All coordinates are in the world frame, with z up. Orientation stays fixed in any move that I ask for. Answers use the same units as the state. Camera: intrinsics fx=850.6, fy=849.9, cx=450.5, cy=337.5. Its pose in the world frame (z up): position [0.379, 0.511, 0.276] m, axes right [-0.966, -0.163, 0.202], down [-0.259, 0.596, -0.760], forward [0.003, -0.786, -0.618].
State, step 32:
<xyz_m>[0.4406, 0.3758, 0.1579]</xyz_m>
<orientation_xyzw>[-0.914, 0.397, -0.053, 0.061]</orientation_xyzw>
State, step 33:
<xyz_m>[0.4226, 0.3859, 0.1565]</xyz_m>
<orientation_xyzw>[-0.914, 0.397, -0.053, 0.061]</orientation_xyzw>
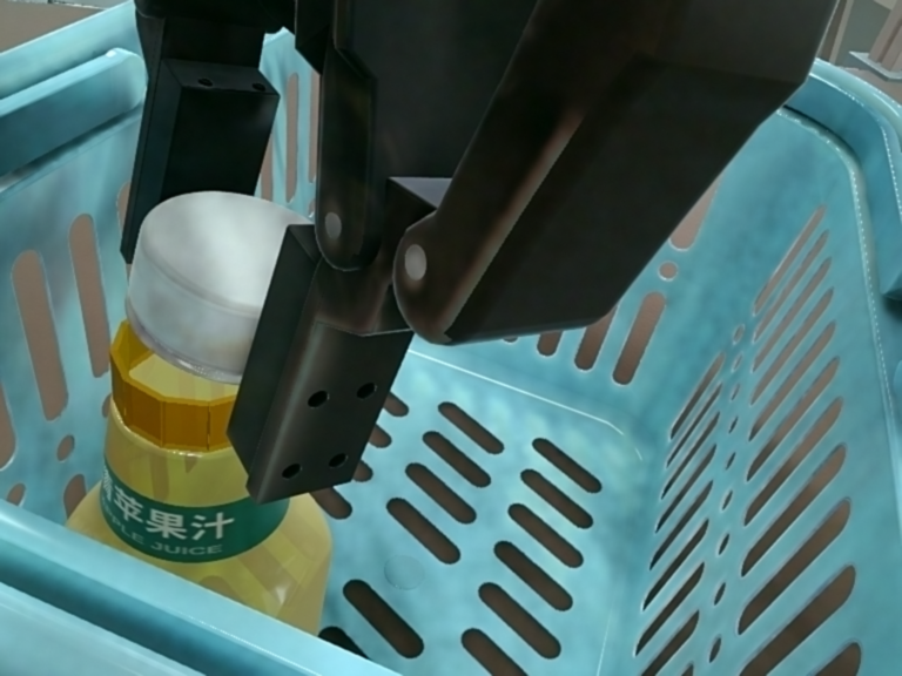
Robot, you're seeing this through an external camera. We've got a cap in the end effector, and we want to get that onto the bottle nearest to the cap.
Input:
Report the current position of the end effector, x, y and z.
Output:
[0.4226, 0.3859, 0.1565]

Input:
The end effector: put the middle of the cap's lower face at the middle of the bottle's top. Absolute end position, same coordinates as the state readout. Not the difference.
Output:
[0.4272, 0.3892, 0.1502]

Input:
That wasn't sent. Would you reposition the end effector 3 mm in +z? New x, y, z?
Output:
[0.4226, 0.3859, 0.1595]
